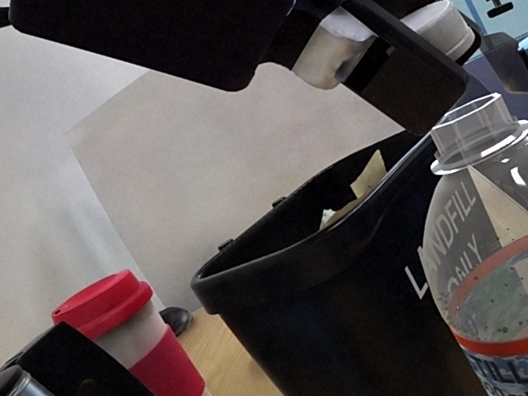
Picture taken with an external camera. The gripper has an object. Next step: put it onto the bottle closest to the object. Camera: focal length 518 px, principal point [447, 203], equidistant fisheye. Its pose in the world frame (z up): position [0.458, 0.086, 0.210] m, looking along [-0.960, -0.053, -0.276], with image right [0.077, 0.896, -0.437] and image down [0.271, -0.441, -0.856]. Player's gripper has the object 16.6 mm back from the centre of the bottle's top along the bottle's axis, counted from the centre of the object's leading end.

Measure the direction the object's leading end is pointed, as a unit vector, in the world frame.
[-0.25, 0.09, -0.96]
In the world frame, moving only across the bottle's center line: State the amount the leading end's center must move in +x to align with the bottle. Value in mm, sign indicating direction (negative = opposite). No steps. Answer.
5
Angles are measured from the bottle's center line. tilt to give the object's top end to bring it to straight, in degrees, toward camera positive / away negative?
-15°
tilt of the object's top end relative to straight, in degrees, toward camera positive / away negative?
+15°
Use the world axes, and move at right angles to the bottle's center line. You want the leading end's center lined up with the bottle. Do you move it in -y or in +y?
+y
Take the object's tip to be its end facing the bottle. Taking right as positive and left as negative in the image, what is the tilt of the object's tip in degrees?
5°
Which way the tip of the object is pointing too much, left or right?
It points too much to the right.
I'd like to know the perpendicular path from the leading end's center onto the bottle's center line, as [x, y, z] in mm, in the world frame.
[4.9, 1.8, 0.0]
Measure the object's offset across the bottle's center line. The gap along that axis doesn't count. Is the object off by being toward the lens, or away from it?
Away from the lens, 5 mm.
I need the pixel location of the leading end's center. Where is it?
[430, 60]
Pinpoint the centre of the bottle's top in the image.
[463, 110]
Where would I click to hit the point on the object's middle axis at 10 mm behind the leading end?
[412, 30]
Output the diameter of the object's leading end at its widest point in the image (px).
101
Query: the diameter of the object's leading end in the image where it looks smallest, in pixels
27
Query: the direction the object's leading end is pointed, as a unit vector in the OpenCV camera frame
[0.49, 0.72, 0.50]
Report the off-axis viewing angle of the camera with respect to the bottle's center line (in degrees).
82
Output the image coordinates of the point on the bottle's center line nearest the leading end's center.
[436, 57]
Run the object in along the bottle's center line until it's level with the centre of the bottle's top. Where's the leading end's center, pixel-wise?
[455, 111]
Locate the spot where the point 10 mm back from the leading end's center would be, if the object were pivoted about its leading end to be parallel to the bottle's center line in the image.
[414, 28]
